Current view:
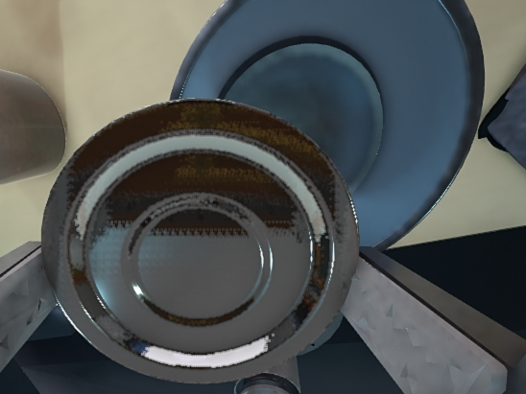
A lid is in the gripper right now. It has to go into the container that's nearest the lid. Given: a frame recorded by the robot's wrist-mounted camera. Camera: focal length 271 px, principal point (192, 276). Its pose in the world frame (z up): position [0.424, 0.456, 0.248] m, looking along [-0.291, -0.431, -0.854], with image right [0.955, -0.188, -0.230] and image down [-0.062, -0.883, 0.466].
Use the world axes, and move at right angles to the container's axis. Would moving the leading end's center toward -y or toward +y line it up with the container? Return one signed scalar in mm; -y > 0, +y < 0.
-22.4

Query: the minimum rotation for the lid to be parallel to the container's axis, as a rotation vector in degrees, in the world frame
[-3, -11, 0]

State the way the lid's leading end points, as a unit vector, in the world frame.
[-0.19, 0.06, -0.98]

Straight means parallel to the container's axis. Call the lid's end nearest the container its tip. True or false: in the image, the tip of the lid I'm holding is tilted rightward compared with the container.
False

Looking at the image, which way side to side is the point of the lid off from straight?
Left

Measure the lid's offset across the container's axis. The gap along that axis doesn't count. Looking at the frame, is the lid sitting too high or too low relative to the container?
Too low

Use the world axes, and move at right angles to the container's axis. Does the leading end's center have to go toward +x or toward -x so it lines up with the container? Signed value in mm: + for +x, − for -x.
+27.1

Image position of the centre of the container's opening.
(300, 151)

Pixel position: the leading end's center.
(197, 266)

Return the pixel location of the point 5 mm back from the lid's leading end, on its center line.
(197, 276)

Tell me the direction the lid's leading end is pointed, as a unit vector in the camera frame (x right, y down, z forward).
[0.03, -0.49, 0.87]

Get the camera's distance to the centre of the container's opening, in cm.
7.8 cm

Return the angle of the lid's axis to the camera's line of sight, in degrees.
28

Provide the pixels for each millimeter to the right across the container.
4.3

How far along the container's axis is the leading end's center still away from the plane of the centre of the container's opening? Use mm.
Unclear when looking along the axis: probably 8 to 19 mm. A look from the side would settle it.

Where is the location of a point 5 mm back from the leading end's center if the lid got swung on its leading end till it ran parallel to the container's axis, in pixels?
(193, 275)

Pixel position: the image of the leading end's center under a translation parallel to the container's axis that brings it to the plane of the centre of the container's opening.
(207, 246)

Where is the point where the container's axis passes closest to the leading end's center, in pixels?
(307, 156)
